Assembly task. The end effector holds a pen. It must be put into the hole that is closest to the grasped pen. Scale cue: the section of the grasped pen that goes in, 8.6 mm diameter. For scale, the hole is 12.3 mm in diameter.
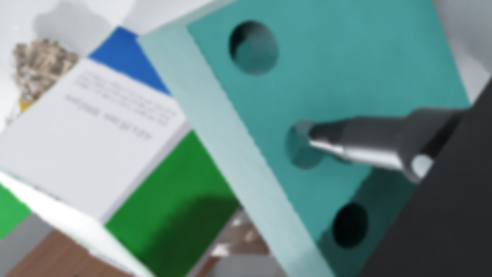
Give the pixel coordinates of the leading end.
[309, 134]
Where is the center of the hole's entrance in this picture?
[306, 144]
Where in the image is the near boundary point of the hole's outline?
[284, 143]
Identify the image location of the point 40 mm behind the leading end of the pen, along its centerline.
[437, 145]
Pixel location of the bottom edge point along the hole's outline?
[305, 169]
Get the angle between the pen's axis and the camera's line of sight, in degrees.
39°
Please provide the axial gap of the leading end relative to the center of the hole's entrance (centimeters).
0.05 cm
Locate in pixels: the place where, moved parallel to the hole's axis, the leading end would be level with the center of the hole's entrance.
[308, 134]
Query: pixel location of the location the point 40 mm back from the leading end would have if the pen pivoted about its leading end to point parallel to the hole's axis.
[429, 139]
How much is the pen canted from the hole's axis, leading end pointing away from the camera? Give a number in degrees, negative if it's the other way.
-4
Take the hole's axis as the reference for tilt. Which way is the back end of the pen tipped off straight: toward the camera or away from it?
The back end is tipped away from the camera.
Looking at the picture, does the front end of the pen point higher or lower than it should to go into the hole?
higher
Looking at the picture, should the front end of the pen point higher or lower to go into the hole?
lower
